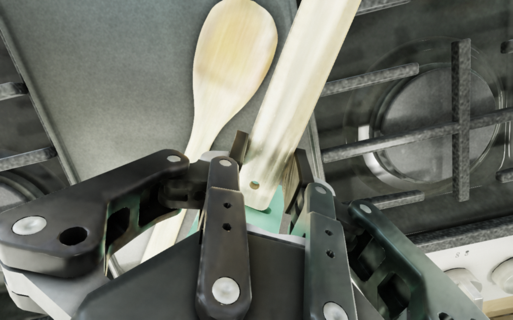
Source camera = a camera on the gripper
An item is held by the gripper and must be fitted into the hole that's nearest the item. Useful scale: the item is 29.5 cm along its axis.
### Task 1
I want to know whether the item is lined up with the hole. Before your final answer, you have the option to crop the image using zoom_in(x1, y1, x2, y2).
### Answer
zoom_in(180, 70, 360, 250)
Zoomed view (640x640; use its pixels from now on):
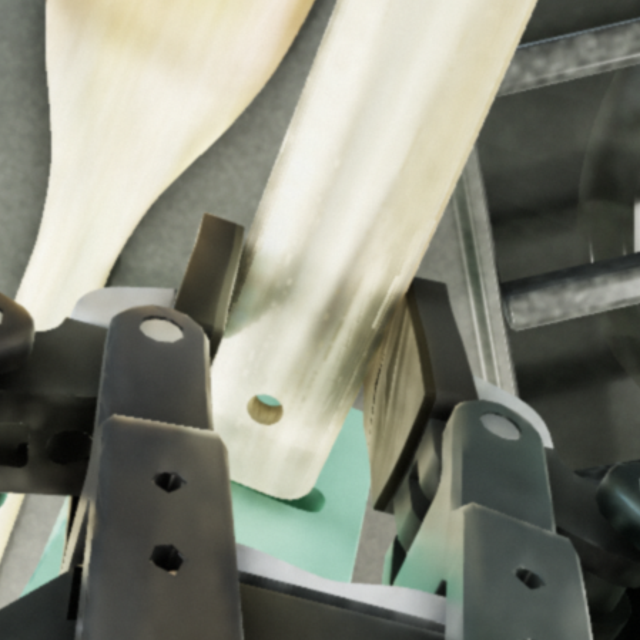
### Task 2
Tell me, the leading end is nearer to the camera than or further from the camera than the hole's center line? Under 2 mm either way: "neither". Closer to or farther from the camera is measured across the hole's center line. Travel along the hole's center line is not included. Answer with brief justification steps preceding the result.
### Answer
Leading end at [239, 472], hole at [256, 477]
Gap along the axis ≈ 2.7 mm
Pushed straight in, it lands at [235, 481]
Its miss has a component of 12.9 px nearer to the camera
Scale that way ≈ 3.82 px/mm
Offset = 12.9 / 3.82 = 3.4 mm
=> nearer
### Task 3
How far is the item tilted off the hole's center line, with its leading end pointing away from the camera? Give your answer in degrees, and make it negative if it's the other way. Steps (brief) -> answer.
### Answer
Leading end at [239, 472]
50 mm back along its center line: [329, 252]
If it were straight, that would be at [331, 256]
The difference has a component of 2.6 px further from the camera
At about 3.28 px/mm, that's 2.6 / 3.28 = 0.8 mm
Its rear end leans asin(0.8 / 50) = 1° that way, so its leading end points nearer to the camera
=> -1
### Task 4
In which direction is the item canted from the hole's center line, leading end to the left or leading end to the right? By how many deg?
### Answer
right, 1°
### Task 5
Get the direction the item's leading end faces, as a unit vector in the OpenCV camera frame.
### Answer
[-0.30, 0.77, 0.56]
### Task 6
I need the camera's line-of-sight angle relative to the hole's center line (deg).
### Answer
45°
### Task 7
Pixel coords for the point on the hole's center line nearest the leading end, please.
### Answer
[260, 467]
